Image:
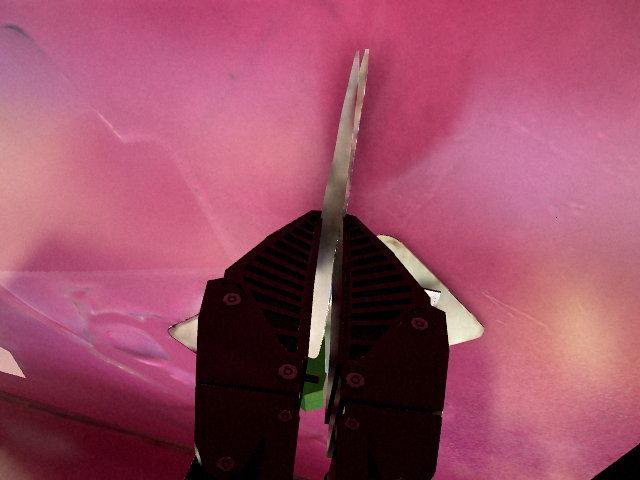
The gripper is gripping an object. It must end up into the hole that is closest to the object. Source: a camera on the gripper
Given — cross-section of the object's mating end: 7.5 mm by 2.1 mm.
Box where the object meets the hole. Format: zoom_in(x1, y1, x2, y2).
zoom_in(260, 310, 360, 410)
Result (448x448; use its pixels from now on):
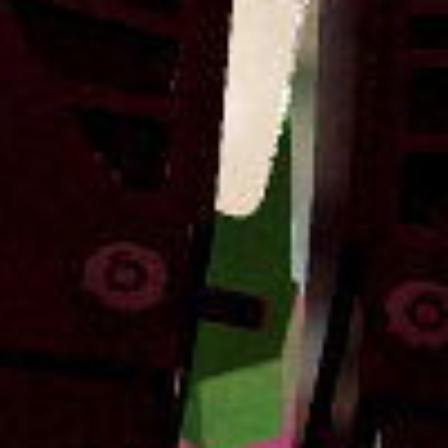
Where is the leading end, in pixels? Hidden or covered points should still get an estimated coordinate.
[222, 203]
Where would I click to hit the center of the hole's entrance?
[219, 305]
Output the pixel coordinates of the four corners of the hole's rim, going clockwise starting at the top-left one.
[180, 280], [267, 298], [259, 331], [171, 313]
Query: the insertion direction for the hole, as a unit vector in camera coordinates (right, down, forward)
[0.02, 0.68, 0.74]
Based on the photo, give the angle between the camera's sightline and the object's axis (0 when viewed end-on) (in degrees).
35.4°
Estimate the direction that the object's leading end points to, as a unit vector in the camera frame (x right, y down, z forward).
[-0.12, 0.73, 0.68]
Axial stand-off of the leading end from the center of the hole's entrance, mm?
16.0 mm
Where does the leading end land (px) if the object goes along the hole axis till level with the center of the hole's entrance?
[228, 285]
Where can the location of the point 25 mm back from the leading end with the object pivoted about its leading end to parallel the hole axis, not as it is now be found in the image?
[213, 56]
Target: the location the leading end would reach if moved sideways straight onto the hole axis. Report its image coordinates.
[213, 224]
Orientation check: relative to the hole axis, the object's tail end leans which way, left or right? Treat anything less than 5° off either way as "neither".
Right
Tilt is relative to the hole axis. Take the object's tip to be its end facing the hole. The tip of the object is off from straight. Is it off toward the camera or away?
toward
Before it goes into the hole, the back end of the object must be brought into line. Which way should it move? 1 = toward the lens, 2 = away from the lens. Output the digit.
1
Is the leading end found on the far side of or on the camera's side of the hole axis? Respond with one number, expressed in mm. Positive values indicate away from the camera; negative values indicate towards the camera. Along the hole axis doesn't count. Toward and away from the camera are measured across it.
2.2
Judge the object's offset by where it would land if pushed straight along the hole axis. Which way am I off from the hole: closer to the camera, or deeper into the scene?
Deeper into the scene.
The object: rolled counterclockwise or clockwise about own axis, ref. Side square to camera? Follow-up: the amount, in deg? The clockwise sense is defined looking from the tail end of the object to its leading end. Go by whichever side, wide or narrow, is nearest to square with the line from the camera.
Clockwise, 10.7°
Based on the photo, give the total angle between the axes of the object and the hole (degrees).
9.0°
